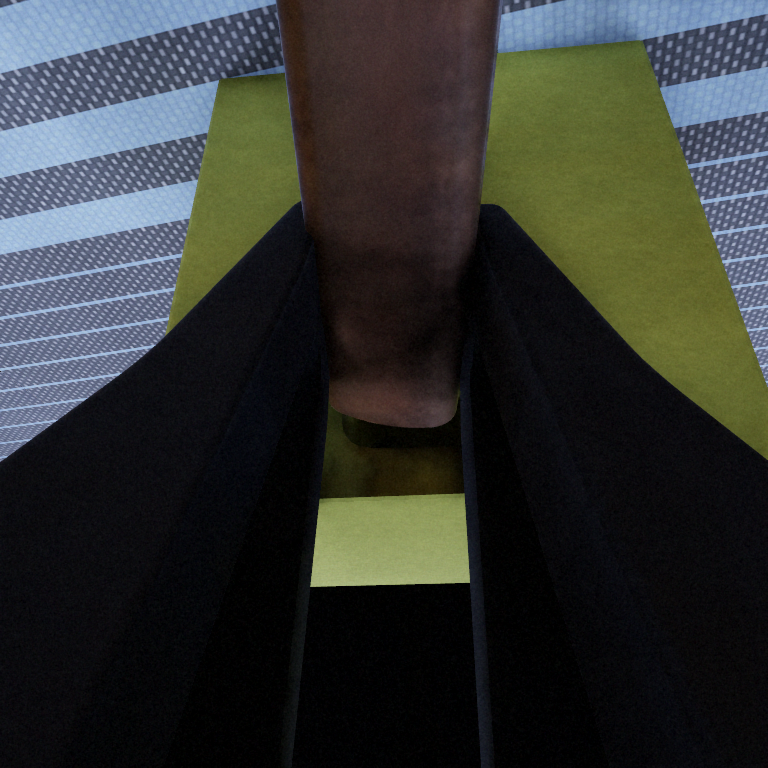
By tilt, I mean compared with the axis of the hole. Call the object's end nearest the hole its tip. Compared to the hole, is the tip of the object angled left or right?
Left.
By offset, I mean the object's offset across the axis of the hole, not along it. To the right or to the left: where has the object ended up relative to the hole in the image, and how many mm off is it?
To the left, 4 mm
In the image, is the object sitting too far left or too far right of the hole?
Left
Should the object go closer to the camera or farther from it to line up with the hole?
Farther
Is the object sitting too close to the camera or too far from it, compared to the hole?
Too close
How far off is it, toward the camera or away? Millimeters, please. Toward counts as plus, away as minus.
+1 mm
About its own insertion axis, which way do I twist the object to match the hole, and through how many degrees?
Counterclockwise, through 11.0 degrees.
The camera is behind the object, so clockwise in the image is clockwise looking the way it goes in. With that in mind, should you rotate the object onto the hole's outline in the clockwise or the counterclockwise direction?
Rotate it in the counterclockwise direction.
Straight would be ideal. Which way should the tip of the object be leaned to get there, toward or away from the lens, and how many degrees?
Away from the lens, 5.2°
